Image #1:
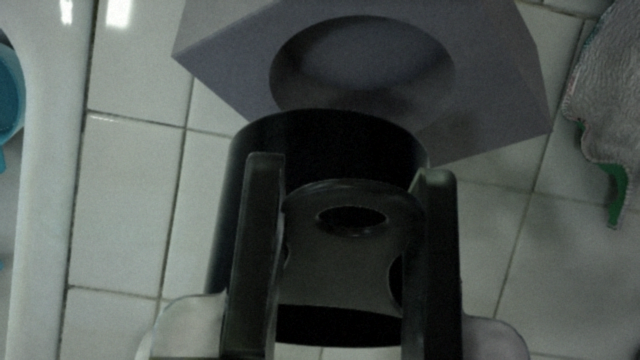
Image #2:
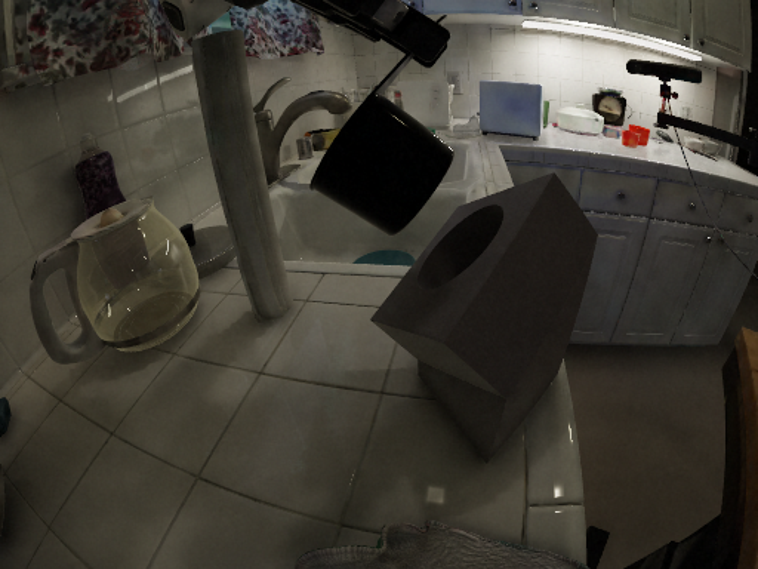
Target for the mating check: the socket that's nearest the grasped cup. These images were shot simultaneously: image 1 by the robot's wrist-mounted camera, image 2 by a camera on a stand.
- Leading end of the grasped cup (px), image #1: (328, 155)
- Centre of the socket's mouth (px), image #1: (361, 87)
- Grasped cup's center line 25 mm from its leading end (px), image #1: (324, 221)
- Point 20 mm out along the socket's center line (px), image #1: (360, 127)
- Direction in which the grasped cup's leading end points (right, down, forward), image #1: [0.07, -0.91, 0.41]
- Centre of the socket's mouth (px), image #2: (458, 245)
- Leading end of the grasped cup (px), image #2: (423, 193)
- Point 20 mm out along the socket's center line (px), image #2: (437, 224)
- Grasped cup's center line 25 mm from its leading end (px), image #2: (391, 171)
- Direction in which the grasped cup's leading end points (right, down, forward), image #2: [0.82, 0.54, 0.18]
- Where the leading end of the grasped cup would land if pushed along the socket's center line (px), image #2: (462, 234)
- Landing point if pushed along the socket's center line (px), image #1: (333, 76)
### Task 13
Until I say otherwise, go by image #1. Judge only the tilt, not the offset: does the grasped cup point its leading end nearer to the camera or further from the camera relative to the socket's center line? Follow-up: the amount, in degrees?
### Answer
Nearer, 9°
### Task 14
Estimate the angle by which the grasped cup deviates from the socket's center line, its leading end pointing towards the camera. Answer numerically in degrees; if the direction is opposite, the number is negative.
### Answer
9
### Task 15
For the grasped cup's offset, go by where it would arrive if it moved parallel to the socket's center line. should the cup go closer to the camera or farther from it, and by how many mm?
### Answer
farther from the camera, 6.0 mm
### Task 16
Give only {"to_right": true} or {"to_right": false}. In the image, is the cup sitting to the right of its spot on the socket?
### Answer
{"to_right": false}
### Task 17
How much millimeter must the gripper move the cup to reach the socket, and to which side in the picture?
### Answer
11.2 mm to the right
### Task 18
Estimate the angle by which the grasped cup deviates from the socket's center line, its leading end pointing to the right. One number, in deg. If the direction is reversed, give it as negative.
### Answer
0
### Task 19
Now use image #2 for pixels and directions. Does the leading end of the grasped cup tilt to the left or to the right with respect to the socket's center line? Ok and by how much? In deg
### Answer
Right, 9°
